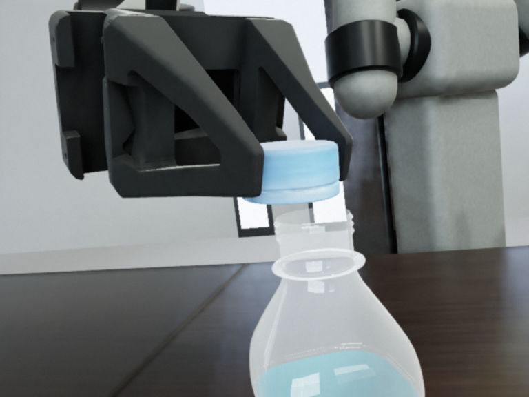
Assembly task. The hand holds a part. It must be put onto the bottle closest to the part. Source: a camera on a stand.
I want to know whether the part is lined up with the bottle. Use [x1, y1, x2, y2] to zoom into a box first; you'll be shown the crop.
[170, 80, 420, 330]
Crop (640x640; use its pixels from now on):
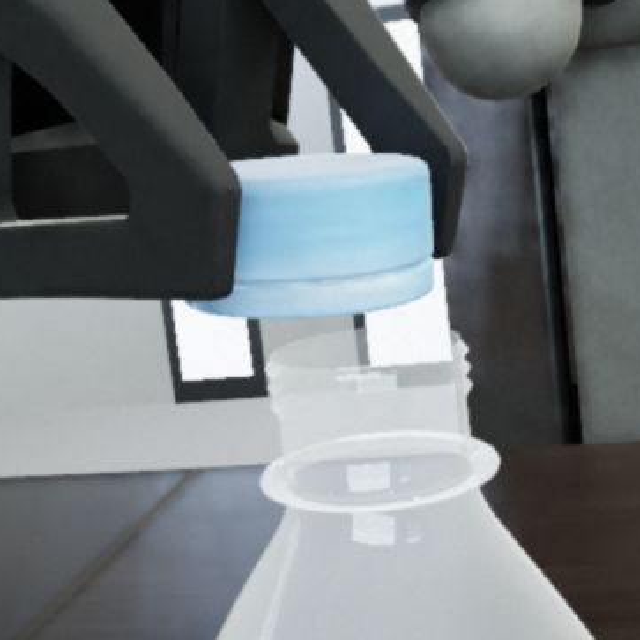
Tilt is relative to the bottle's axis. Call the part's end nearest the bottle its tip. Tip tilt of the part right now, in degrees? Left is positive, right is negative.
+4°
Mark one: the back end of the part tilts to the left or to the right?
right
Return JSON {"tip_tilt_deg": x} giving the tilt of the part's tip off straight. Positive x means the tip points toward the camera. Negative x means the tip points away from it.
{"tip_tilt_deg": -3}
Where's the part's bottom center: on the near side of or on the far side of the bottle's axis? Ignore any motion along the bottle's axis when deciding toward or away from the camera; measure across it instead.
Near side
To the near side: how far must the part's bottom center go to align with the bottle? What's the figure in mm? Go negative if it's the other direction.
-12
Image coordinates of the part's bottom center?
[308, 293]
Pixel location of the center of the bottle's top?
[364, 350]
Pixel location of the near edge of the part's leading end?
[308, 320]
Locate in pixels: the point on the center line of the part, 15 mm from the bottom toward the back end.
[301, 170]
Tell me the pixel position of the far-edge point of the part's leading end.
[308, 271]
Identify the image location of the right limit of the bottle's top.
[467, 338]
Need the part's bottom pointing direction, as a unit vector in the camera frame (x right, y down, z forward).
[0.07, 0.98, 0.20]
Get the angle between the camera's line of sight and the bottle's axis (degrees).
79°
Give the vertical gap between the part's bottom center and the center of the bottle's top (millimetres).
10 mm
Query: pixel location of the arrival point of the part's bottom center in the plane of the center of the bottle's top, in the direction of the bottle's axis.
[318, 375]
